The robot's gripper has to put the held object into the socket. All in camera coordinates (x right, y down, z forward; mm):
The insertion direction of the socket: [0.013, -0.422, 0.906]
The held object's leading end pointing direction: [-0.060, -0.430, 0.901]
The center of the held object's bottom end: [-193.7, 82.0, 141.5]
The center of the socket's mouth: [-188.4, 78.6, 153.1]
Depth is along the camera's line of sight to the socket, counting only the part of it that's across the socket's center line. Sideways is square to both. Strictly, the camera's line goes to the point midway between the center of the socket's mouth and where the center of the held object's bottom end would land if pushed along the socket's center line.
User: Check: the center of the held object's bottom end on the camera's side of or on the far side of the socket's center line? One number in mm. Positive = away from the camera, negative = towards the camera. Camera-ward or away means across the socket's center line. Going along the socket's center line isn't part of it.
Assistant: 3.1

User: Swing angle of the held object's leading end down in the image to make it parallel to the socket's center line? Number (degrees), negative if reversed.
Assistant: 3

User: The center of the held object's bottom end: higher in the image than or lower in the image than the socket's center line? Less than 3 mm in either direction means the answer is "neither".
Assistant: higher

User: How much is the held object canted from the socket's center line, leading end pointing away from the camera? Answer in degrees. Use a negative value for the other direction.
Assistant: 3
